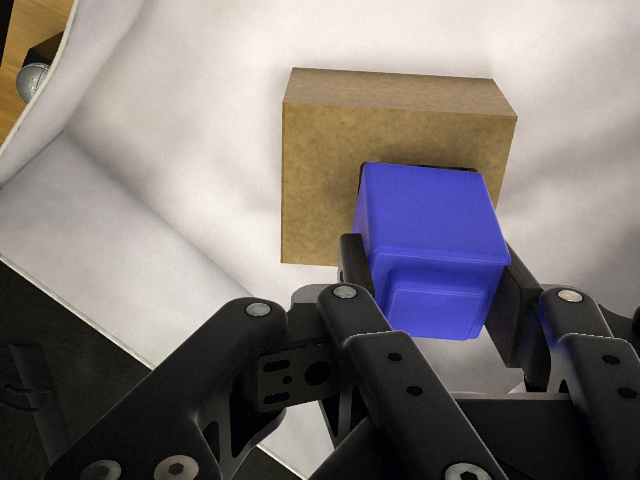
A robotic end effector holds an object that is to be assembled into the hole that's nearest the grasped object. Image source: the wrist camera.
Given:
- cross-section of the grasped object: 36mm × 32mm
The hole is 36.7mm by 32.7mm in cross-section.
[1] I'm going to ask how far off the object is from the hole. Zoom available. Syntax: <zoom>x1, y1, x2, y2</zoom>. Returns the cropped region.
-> <zoom>280, 60, 540, 320</zoom>
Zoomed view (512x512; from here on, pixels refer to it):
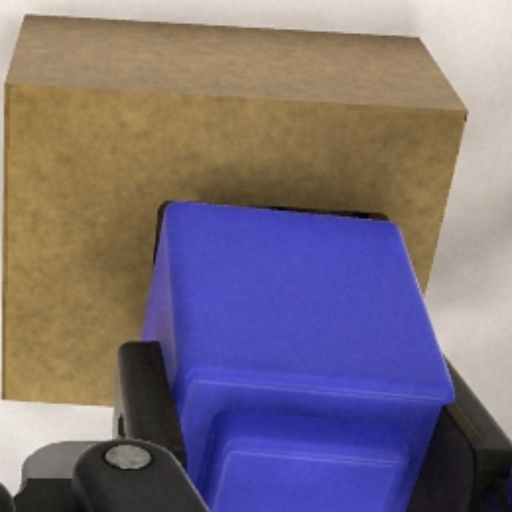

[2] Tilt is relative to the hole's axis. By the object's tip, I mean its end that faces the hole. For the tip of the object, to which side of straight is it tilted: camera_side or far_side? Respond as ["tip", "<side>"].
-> ["tip", "camera_side"]

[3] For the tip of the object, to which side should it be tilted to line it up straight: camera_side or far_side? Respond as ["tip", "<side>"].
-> ["tip", "far_side"]

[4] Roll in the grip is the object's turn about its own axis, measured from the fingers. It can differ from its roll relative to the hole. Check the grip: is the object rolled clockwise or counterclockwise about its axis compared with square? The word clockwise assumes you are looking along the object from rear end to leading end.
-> clockwise

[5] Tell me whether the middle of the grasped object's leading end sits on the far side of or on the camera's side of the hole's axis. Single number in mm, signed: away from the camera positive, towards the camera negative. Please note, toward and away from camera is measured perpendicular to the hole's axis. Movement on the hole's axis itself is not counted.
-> -4.2

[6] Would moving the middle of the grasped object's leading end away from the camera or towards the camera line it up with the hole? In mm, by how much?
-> 4.2 mm away

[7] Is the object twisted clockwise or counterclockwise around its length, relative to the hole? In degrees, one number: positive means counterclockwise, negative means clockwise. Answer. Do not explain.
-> -4

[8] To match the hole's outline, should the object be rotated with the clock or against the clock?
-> against

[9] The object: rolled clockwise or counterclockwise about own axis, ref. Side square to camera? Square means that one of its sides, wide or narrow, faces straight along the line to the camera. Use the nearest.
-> clockwise
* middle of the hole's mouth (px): [261, 296]
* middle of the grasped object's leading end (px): [261, 289]
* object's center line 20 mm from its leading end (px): [276, 373]
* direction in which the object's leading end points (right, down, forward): [0.01, -0.66, 0.76]
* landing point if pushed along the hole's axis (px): [259, 274]
